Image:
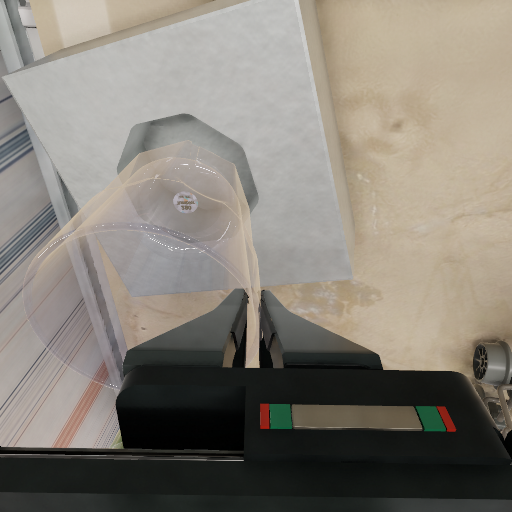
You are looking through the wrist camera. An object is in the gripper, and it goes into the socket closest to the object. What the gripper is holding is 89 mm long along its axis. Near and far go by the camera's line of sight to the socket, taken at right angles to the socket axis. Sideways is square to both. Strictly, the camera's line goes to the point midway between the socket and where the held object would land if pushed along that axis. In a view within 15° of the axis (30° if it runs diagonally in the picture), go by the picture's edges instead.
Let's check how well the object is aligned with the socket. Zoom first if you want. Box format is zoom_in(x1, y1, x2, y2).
zoom_in(20, 90, 330, 400)
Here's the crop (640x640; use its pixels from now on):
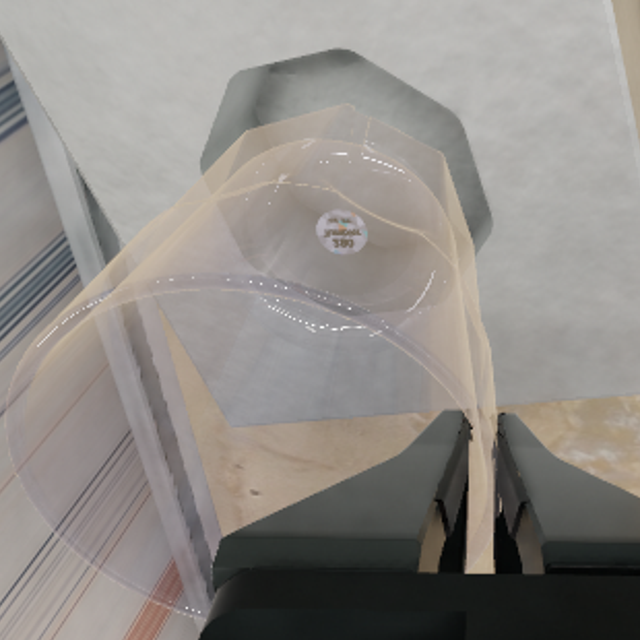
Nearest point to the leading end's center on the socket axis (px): x=333, y=212
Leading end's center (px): x=344, y=226
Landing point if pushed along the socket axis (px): x=354, y=209
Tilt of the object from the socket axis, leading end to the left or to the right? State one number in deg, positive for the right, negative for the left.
-7
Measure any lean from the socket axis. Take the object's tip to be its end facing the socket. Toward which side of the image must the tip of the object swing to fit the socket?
Right
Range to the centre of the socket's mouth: 23.3 cm
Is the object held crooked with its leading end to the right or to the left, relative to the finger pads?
Right
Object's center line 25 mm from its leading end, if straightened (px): x=309, y=282
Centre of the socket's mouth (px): x=344, y=196
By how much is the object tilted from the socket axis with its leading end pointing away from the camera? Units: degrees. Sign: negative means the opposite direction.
7
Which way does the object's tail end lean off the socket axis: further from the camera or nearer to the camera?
Nearer
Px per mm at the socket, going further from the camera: 3.2
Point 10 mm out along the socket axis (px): x=331, y=216
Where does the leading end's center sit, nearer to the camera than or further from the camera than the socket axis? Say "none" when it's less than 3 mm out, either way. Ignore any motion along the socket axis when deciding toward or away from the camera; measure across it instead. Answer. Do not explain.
none
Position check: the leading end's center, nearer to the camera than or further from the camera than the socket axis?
Further
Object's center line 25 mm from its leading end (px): x=326, y=280
